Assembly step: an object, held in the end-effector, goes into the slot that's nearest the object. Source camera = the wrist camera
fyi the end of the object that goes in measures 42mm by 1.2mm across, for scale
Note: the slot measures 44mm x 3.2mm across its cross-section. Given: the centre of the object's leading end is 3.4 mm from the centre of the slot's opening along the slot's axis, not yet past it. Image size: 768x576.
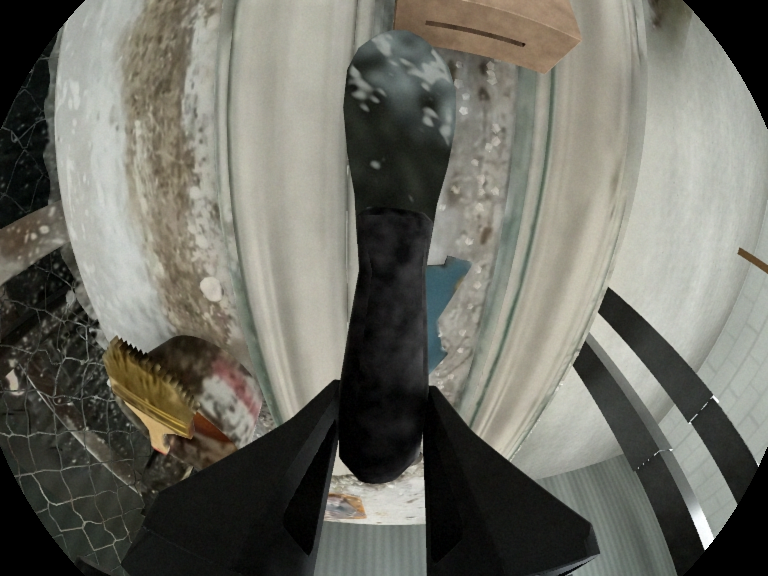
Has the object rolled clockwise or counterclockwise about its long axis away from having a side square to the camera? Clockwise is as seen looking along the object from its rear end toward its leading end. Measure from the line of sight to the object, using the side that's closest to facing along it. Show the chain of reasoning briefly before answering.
Across its leading end, its midline runs from [395, 28] to [416, 33]
Square to the camera, that would run from [395, 30] to [417, 31]
So it's rolled about 15° clockwise
=> clockwise
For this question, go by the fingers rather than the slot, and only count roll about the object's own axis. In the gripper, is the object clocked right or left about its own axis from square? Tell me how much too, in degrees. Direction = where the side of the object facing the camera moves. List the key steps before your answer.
Across its leading end, its midline runs from [395, 28] to [416, 33]
Square in the fingers, that would run from [395, 30] to [417, 31]
So it's rolled about 15° right
=> right, 15 degrees
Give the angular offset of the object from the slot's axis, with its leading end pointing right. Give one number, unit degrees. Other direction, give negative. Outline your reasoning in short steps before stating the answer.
Leading end at [406, 30]
50 mm back along its center line: [400, 127]
If it were straight, that would be at [400, 131]
The difference has a component of 1.1 px right
At about 2.85 px/mm, that's 1.1 / 2.85 = 0.4 mm
Its rear end leans asin(0.4 / 50) = 0° that way
=> 0
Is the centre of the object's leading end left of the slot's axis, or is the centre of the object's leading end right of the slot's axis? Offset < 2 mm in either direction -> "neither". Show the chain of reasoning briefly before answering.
Leading end at [406, 30], slot at [477, 32]
Gap along the axis ≈ 3.4 mm
Pushed straight in, it lands at [406, 25]
Its miss has a component of 71.1 px left
Scale that way ≈ 2.42 px/mm
Offset = 71.1 / 2.42 = 29.4 mm
=> left
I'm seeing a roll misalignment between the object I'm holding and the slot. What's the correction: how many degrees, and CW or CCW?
11° CCW
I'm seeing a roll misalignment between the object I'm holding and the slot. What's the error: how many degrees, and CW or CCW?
11° CW
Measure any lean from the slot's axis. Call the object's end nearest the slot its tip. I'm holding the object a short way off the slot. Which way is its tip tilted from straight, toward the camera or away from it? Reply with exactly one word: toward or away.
away
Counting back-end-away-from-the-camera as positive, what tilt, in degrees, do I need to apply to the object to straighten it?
3 degrees
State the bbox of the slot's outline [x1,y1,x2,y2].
[424, 20, 526, 47]
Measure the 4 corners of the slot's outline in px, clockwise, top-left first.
[426, 20], [526, 43], [523, 47], [424, 25]
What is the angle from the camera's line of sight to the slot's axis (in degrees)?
47 degrees
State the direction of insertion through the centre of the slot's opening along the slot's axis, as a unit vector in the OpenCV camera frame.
[0.06, -0.99, -0.15]
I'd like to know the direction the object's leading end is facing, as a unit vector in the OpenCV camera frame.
[0.07, -0.99, -0.09]
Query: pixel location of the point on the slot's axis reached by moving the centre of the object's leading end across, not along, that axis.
[478, 37]
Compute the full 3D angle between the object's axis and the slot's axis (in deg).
3 degrees
